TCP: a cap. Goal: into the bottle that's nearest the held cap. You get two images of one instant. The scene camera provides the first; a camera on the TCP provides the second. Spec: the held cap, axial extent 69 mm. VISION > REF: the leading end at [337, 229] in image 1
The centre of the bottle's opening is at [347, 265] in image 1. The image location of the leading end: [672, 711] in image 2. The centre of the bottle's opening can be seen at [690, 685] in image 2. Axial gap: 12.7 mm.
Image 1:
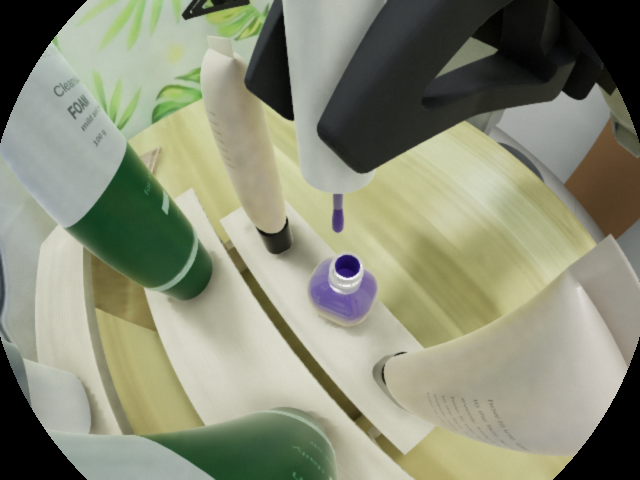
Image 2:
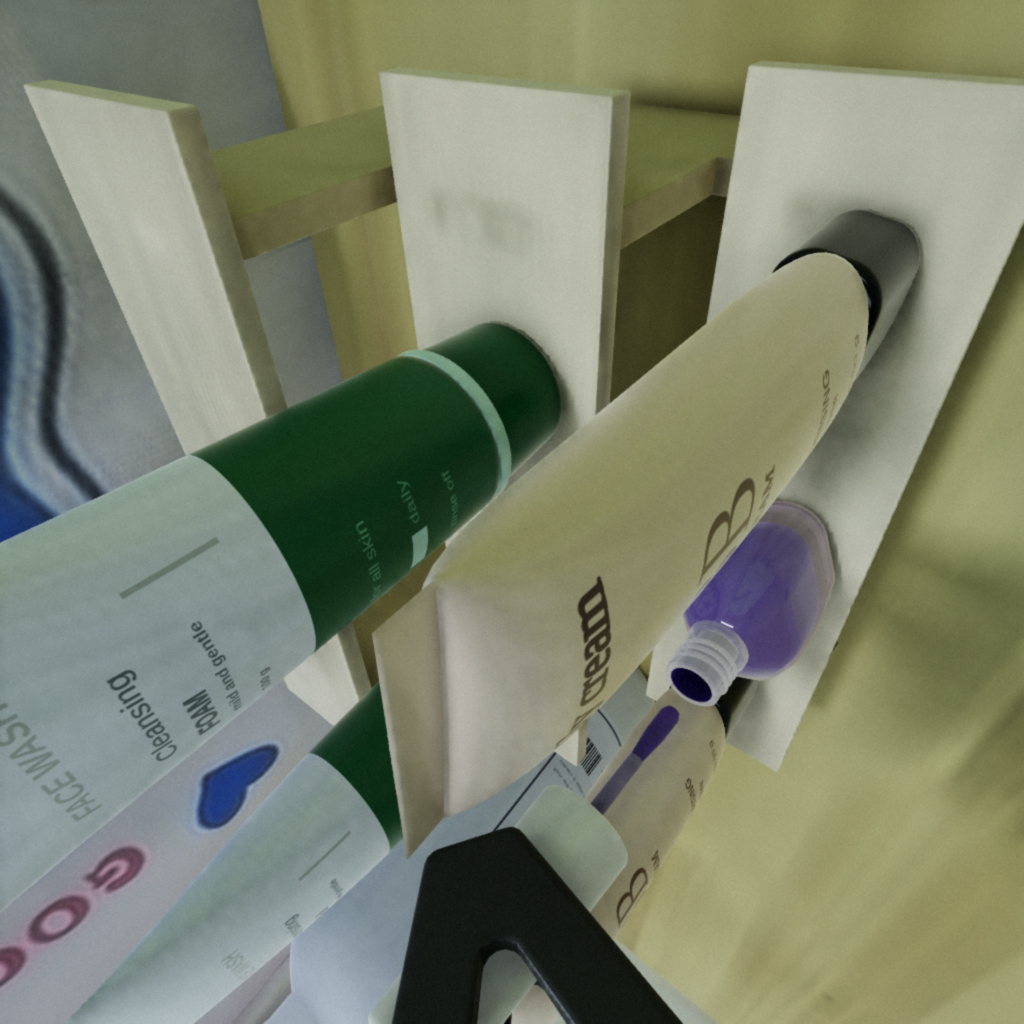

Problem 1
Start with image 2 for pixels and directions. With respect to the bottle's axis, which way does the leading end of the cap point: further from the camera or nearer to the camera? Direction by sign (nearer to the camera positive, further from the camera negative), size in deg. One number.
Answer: 0.7
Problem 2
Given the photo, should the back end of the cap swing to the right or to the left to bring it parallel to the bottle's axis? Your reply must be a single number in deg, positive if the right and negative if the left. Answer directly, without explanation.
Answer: 2.8
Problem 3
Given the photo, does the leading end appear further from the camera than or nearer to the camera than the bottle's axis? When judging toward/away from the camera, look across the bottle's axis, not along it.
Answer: Nearer
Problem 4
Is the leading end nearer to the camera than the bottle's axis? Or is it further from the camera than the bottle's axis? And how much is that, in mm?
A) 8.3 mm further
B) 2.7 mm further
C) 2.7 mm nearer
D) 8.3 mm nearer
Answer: D
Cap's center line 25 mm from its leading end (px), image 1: [338, 174]
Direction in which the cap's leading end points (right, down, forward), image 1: [0.06, 0.48, 0.87]
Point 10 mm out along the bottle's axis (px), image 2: [667, 719]
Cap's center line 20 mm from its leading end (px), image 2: [611, 790]
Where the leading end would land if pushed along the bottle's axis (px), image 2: [703, 665]
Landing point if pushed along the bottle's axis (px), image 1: [336, 248]
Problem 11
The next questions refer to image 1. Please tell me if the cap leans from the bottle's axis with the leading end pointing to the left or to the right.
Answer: Right
